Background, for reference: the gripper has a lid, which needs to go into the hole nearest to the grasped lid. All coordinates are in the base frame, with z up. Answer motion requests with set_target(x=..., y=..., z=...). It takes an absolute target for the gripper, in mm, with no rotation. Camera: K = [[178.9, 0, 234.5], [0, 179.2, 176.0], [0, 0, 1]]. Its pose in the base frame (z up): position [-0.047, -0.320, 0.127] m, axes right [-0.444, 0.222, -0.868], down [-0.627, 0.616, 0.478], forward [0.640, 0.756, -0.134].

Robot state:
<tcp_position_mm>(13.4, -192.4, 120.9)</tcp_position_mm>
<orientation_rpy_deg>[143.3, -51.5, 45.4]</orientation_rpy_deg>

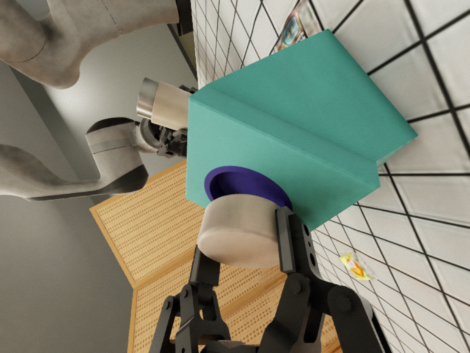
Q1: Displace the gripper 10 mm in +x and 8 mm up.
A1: set_target(x=23.4, y=-192.4, z=128.9)
